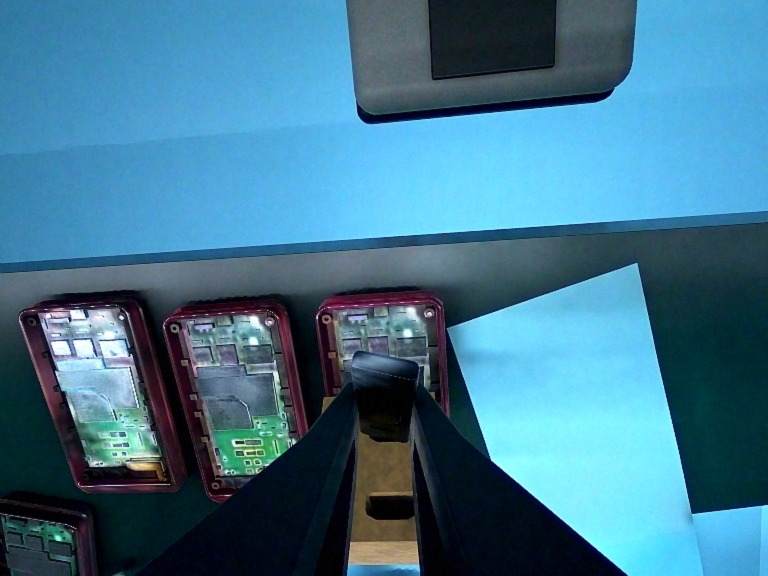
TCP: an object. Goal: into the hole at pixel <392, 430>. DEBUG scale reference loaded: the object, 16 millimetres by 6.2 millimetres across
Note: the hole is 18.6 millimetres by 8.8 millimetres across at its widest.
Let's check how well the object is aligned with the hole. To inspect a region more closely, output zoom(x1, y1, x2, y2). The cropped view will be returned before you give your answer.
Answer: zoom(250, 250, 570, 570)
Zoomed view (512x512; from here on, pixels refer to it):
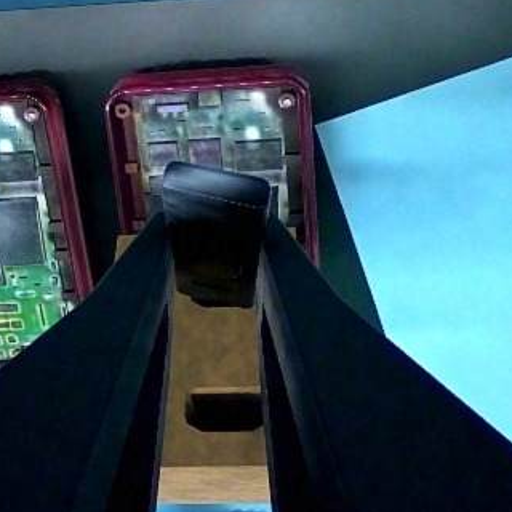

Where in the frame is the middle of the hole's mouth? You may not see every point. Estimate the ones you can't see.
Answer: x=227, y=289

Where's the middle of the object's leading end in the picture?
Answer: x=216, y=290

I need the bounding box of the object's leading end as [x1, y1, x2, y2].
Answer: [173, 268, 258, 313]

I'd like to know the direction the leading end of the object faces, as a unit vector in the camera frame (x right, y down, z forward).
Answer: [0.00, 0.62, 0.79]

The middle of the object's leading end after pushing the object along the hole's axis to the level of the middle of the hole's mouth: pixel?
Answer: x=230, y=343

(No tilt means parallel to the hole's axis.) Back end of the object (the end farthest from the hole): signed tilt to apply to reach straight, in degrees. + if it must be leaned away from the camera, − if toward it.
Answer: 7°

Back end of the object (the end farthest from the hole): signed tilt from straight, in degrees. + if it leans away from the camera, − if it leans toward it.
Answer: -7°

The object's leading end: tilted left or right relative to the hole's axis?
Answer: left

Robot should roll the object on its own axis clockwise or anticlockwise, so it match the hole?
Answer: anticlockwise

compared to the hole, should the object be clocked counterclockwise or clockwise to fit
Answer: counterclockwise

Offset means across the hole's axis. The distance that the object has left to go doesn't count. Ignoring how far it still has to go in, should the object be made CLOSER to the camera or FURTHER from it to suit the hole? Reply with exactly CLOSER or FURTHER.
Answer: FURTHER

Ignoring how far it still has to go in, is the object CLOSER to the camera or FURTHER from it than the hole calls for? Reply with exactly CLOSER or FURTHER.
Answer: CLOSER

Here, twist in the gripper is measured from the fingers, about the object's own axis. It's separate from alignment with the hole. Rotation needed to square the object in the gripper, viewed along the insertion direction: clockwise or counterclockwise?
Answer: Counterclockwise

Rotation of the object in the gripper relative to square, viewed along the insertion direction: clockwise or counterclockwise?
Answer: Clockwise
